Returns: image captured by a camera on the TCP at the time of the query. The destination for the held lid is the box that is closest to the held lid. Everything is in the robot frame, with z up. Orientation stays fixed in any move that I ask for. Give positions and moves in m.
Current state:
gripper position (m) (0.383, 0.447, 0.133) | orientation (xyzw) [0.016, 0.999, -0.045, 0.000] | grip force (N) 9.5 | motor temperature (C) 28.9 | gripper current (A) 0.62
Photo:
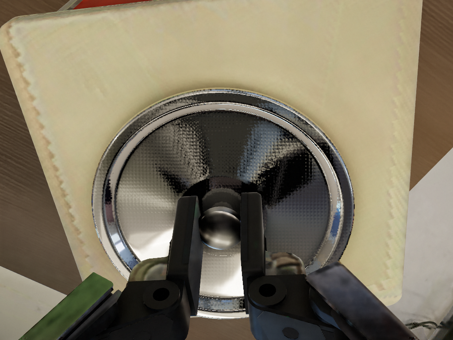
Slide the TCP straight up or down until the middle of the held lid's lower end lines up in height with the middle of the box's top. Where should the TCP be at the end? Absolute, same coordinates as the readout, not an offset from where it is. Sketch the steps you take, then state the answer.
Now at (0.383, 0.447, 0.133)
Move by (0.000, 0.000, -0.017)
x: 0.383 + 0.000 = 0.383
y: 0.447 + 0.000 = 0.447
z: 0.133 - 0.017 = 0.116
Final answer: (0.383, 0.447, 0.116)
